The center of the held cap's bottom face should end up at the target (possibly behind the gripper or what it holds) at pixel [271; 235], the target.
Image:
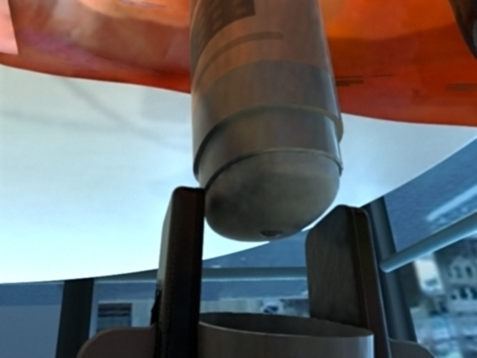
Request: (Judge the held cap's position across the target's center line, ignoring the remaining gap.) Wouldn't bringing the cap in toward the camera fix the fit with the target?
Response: No
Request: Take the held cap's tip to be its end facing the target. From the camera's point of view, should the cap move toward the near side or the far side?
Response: Toward the far side.
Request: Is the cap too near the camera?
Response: Yes
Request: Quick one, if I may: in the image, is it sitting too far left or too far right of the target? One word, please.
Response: left
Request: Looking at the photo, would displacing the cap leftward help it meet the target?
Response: No
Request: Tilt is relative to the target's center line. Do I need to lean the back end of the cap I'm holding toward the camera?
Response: Yes.
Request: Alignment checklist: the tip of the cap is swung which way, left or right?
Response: right
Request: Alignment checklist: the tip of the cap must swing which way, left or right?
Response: left
